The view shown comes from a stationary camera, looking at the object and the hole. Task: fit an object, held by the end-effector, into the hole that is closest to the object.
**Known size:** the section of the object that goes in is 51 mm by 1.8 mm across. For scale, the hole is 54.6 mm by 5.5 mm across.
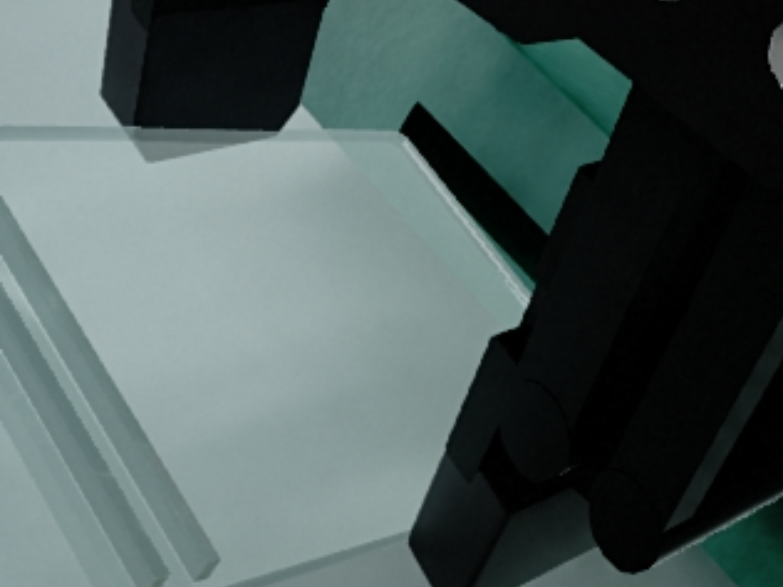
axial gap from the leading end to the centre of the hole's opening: 4.6 mm
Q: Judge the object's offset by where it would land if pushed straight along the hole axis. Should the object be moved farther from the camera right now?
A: Yes
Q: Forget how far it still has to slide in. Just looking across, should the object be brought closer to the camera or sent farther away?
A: farther away
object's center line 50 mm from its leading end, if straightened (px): x=104, y=310
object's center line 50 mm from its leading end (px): x=90, y=340
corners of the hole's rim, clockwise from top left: x=416, y=99, x=709, y=401, x=682, y=440, x=395, y=135
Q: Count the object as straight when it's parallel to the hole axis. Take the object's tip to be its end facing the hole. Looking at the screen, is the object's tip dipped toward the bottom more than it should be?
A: No
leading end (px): x=519, y=287
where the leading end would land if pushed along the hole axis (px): x=546, y=286
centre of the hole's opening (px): x=540, y=258
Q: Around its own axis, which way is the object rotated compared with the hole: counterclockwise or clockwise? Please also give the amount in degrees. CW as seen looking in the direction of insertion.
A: clockwise, 5°
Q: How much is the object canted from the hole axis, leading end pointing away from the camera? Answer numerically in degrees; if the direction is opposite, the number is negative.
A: -2
